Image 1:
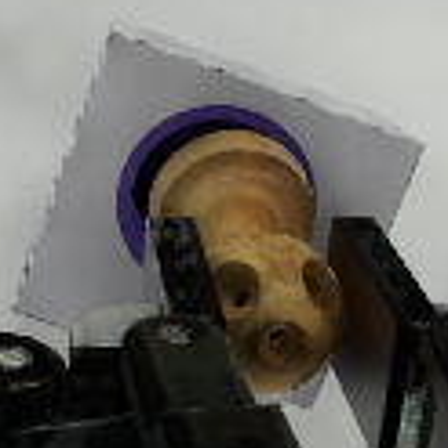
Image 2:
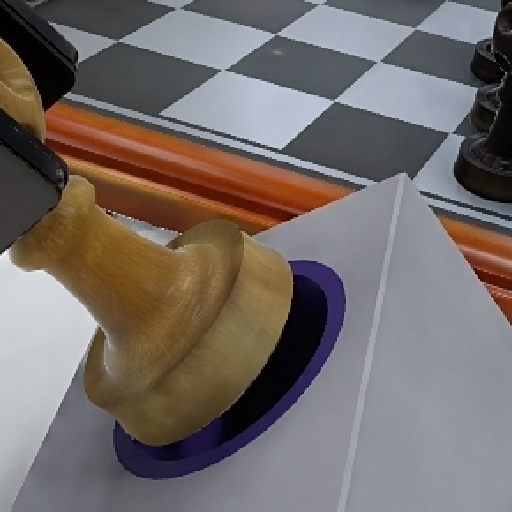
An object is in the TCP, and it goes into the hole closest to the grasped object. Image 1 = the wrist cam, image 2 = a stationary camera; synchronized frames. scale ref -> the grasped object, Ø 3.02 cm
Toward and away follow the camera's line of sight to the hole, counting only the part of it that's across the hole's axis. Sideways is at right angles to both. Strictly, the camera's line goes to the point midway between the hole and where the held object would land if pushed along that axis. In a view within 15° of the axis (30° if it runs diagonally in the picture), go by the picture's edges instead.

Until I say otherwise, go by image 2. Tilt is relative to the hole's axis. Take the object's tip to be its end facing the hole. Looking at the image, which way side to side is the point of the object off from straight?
Right
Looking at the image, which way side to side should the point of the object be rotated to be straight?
Left
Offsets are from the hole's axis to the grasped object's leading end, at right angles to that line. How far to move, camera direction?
2 mm away from the camera.
